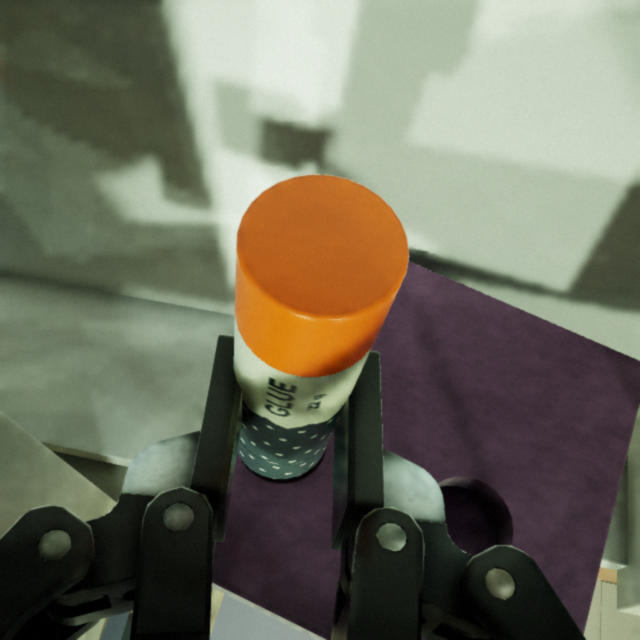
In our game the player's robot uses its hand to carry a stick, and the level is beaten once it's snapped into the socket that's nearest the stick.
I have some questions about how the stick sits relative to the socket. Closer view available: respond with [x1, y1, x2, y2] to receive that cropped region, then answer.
[140, 310, 440, 610]
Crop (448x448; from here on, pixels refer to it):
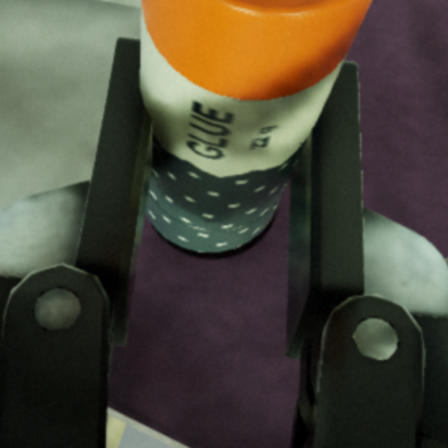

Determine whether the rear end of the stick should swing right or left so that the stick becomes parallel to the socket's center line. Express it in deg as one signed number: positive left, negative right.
+0.5

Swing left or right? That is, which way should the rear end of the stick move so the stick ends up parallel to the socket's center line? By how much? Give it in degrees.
Left, 0.5°

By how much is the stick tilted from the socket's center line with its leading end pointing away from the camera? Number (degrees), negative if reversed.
-0.8

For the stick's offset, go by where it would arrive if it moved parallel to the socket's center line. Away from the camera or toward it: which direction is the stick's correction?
Away from the camera.

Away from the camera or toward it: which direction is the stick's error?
Toward the camera.

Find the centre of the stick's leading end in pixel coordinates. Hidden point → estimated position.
(209, 182)

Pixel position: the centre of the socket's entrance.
(212, 190)

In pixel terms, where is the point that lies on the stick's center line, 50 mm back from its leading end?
(230, 72)

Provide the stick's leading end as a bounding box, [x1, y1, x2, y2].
[138, 115, 281, 253]

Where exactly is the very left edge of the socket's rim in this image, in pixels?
(143, 179)

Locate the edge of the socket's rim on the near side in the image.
(201, 259)

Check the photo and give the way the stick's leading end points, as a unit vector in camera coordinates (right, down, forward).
[-0.11, 0.45, 0.89]

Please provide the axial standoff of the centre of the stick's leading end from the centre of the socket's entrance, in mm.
17 mm

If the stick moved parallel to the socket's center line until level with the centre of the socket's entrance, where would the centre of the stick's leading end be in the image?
(205, 207)
